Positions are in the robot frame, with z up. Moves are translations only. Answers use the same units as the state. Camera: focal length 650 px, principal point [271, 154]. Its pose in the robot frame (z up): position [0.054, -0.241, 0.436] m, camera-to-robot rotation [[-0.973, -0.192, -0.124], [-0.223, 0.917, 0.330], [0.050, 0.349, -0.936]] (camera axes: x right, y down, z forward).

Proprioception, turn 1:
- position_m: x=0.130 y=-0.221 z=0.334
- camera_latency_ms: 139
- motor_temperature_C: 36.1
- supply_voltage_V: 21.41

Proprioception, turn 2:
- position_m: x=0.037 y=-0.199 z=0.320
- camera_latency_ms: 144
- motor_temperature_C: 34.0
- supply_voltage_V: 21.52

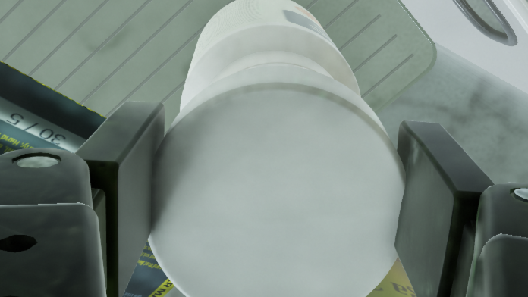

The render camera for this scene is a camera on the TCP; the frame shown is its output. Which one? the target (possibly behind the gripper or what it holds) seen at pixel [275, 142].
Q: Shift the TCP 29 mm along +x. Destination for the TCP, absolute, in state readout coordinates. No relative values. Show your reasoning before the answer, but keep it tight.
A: Now at x=0.037 y=-0.199 z=0.320
Move by x=0.029 y=0.000 z=0.000
x: 0.037 + 0.029 = 0.066
y: -0.199 + 0.000 = -0.199
z: 0.320 + 0.000 = 0.320
So: x=0.066 y=-0.199 z=0.320
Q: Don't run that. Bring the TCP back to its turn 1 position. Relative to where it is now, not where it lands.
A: x=0.093 y=-0.022 z=0.014
